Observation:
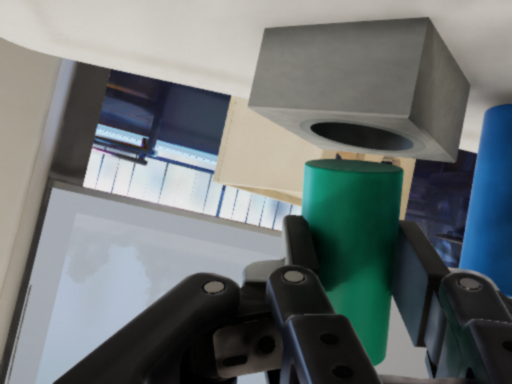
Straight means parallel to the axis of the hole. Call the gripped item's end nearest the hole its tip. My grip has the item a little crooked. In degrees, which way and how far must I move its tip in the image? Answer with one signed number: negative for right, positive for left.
-7°

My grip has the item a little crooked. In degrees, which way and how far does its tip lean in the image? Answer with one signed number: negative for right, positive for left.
7°

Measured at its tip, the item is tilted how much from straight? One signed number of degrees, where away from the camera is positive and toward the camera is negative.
-16°

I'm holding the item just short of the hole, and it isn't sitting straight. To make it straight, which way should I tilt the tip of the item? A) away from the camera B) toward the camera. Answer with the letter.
A

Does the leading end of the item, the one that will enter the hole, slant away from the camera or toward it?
toward

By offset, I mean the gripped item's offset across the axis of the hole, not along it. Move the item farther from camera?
No

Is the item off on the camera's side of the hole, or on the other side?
the other side
